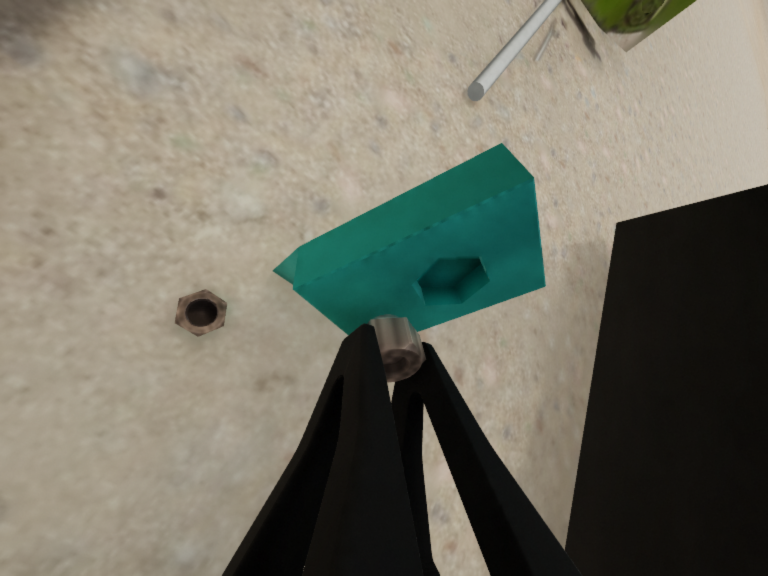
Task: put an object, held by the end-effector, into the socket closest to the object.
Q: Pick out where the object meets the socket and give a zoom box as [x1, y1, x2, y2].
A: [220, 160, 610, 550]
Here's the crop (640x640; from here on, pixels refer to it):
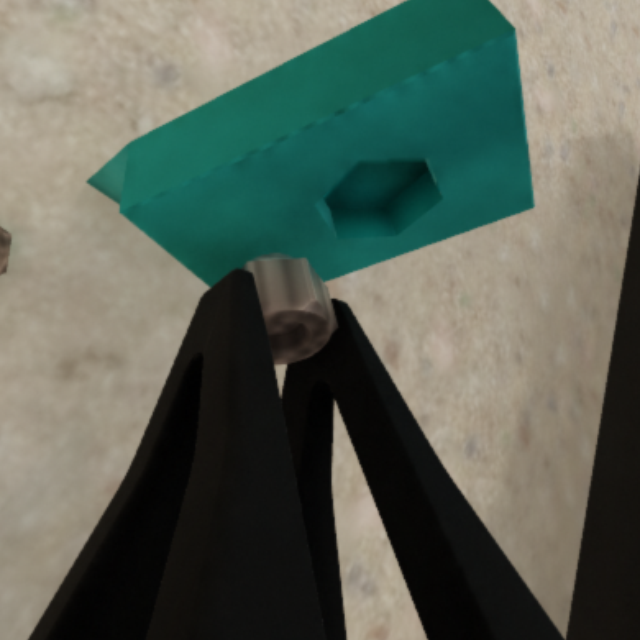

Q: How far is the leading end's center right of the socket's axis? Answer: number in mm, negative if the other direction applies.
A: -25

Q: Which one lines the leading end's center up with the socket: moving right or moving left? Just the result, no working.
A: Right

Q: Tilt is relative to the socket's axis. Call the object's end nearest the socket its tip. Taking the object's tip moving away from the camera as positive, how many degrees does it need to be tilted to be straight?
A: -5°

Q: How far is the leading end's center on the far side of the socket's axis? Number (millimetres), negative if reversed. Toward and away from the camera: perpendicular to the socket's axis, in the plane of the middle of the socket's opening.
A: 2

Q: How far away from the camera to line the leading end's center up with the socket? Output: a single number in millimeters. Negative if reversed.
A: -2

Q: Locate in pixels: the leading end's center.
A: [271, 274]

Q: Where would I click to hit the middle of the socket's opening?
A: [379, 202]

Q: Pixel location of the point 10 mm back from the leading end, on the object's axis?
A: [277, 314]

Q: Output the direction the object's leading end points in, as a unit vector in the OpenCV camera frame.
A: [-0.12, -0.67, 0.73]

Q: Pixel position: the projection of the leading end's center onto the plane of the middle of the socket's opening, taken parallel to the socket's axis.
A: [266, 234]
